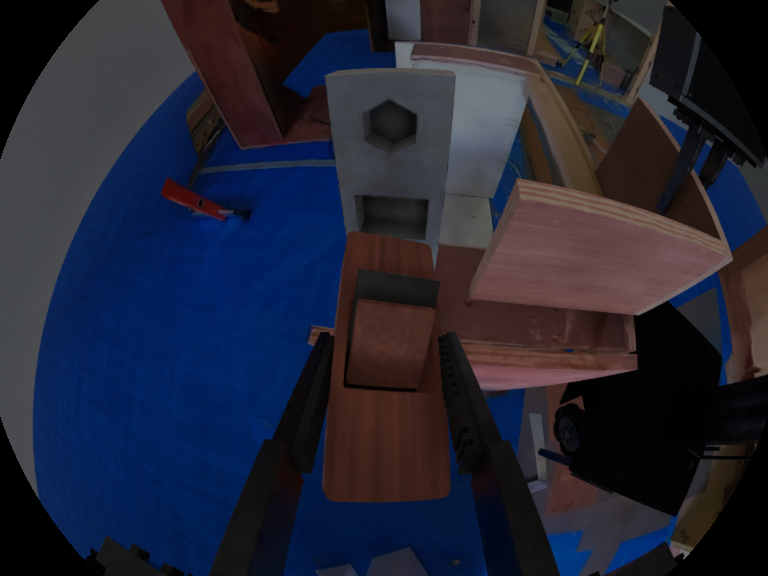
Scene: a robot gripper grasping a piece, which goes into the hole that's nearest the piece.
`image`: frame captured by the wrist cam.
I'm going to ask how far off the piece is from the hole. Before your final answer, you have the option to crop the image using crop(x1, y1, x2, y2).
crop(130, 100, 580, 550)
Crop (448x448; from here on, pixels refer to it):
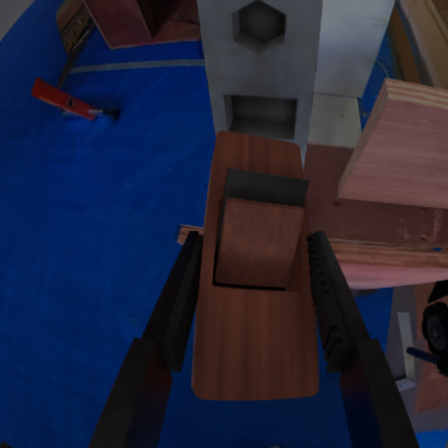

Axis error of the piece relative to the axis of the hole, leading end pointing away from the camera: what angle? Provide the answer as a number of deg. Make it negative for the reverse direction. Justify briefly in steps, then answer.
If it were straight, the piece would be seen about 45° from end-on
It's seen about 48° from end-on
Its back end leans 48 - 45 = 3° away from the camera, so its leading end points towards the camera
So: -3

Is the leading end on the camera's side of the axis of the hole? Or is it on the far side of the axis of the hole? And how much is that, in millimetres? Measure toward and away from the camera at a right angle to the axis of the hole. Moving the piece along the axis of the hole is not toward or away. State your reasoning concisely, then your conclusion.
Leading end at (252, 155), hole at (260, 117)
Gap along the axis ≈ 29.0 mm
Pushed straight in, it lands at (260, 121)
Its miss has a component of 4.2 px away from the camera
Scale that way ≈ 1.37 px/mm
Offset = 4.2 / 1.37 = 3.1 mm
So: far side, 3.1 mm

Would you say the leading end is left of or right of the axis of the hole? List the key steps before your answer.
Leading end at (252, 155), hole at (260, 117)
Gap along the axis ≈ 29.0 mm
Pushed straight in, it lands at (260, 121)
Its miss has a component of 1.6 px right
Scale that way ≈ 1.73 px/mm
Offset = 1.6 / 1.73 = 0.9 mm
So: right

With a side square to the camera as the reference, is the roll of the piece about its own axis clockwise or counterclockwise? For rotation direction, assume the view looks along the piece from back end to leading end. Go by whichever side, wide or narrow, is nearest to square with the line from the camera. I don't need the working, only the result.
clockwise

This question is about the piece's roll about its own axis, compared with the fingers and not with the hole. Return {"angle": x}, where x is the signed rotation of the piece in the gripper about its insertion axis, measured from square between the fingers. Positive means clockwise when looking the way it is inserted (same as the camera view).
{"angle": 14}

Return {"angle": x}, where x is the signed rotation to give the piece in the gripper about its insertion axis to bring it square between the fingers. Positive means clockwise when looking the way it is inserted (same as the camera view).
{"angle": -14}

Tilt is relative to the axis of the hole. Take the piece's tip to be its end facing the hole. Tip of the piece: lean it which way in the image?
Right

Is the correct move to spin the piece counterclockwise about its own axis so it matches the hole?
yes

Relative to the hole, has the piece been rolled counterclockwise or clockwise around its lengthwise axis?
clockwise
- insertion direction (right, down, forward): [0.16, -0.76, 0.63]
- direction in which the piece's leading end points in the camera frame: [0.01, -0.82, 0.58]
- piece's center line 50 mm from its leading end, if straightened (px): (232, 242)
